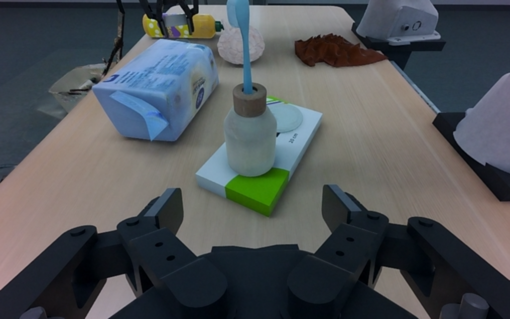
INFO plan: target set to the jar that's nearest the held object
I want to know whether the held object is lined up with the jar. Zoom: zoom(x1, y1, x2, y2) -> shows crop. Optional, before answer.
zoom(130, 0, 230, 100)
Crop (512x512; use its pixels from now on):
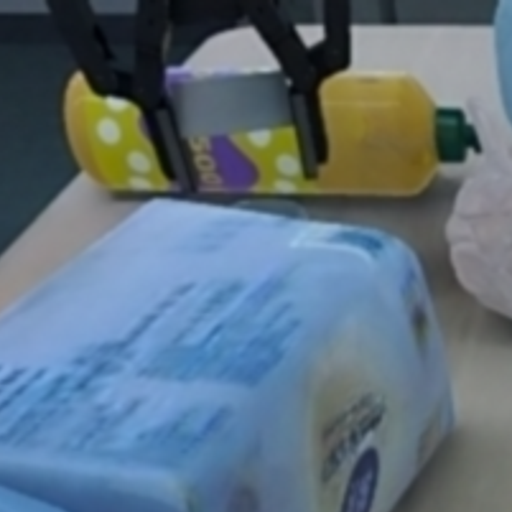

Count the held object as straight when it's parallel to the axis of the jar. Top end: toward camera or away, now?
away

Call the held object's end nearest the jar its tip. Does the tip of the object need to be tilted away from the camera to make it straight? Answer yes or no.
yes

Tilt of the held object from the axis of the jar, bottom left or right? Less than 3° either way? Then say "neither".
neither

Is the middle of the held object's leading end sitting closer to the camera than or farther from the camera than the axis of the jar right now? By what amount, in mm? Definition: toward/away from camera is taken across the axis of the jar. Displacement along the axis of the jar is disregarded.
Unclear from this view: somewhere between 2.0 mm closer and 13.0 mm farther. A closer look or another angle would help.

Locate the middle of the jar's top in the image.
(260, 214)

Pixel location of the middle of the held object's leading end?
(239, 131)

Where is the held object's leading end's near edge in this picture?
(239, 133)

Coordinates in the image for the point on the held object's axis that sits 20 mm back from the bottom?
(228, 83)

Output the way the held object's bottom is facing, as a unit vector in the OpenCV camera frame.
[0.09, 0.85, 0.52]

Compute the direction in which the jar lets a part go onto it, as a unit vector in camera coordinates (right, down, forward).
[0.00, 0.70, 0.71]

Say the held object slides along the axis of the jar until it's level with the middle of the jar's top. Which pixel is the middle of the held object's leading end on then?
(256, 211)
